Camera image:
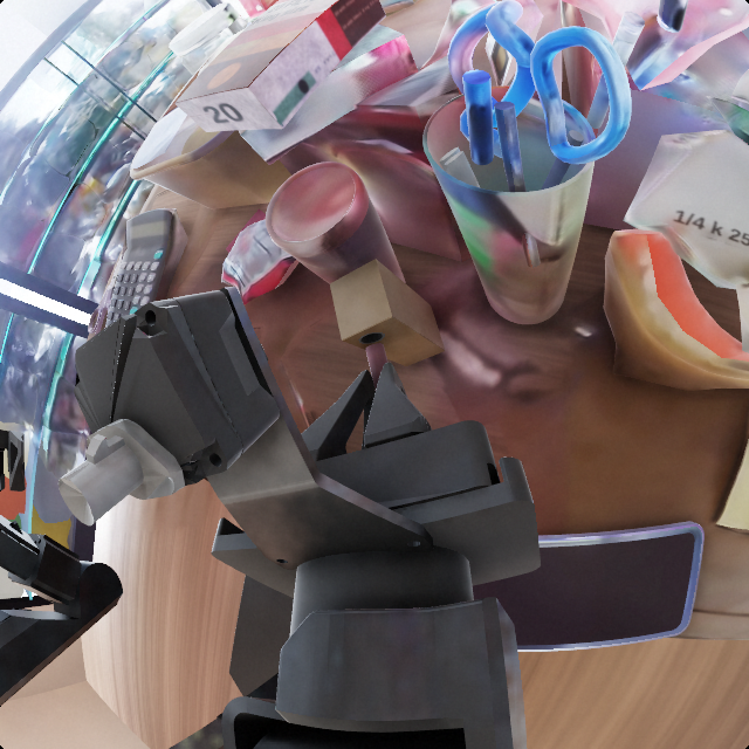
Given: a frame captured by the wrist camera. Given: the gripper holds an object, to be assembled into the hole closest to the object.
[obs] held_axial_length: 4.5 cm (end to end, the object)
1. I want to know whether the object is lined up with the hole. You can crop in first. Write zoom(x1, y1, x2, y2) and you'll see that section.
zoom(300, 280, 420, 400)
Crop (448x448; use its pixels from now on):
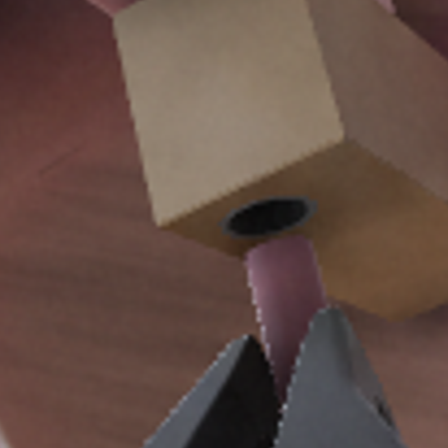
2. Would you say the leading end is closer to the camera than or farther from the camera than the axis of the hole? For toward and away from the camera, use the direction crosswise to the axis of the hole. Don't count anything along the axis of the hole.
farther
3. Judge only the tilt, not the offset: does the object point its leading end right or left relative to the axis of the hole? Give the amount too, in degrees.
0°
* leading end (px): (278, 251)
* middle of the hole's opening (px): (267, 217)
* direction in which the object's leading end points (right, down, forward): [-0.23, -0.93, 0.30]
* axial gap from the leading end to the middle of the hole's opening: 4 mm
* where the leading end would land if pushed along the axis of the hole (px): (273, 229)
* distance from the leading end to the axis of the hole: 5 mm
